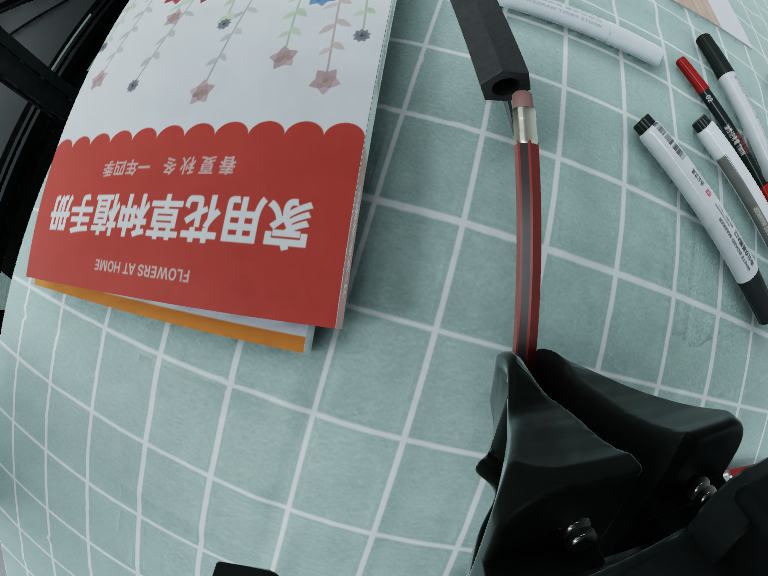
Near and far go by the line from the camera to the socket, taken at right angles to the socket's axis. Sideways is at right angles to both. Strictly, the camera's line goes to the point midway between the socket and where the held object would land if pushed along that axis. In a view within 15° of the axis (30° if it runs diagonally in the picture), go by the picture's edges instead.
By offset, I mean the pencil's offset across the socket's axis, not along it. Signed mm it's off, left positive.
-4 mm
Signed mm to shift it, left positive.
4 mm
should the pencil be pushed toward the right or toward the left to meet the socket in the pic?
toward the left
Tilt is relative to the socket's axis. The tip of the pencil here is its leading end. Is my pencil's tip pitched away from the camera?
No.
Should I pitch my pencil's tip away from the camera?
Yes.
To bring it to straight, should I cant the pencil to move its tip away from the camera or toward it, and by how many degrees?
Tip away from the camera, 9.1°
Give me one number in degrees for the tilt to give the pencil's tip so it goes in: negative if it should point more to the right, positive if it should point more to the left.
+12.6°
